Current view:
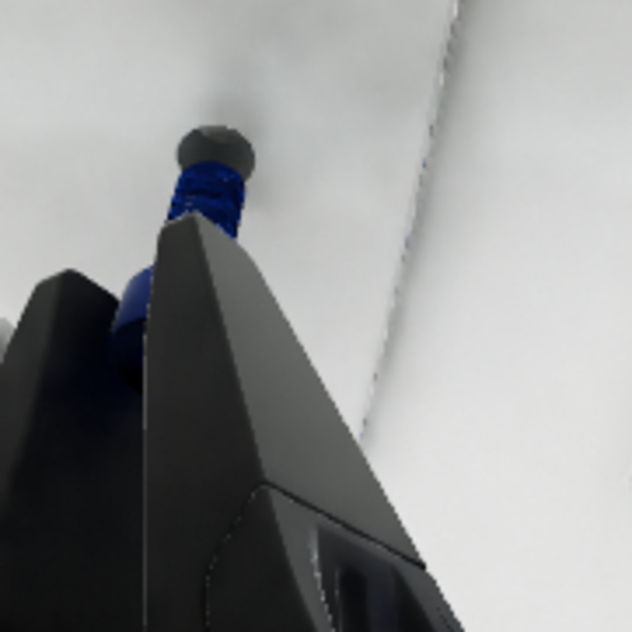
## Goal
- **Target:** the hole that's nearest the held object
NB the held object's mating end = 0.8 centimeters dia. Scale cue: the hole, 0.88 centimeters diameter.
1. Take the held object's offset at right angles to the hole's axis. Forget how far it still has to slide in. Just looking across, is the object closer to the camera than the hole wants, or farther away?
farther away
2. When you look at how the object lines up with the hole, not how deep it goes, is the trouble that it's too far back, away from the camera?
Yes
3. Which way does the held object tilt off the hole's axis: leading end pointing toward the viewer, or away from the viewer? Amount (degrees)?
0 deg
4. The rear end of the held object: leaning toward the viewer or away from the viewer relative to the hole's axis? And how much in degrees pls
0 deg
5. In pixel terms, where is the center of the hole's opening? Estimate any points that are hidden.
(215, 158)
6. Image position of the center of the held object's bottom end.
(211, 186)
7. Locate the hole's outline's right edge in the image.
(254, 167)
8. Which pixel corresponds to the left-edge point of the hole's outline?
(177, 149)
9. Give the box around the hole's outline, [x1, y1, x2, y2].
[177, 126, 254, 189]
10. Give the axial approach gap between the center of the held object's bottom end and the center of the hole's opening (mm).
0.5 mm
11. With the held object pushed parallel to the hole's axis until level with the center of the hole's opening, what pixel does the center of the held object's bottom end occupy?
(212, 184)
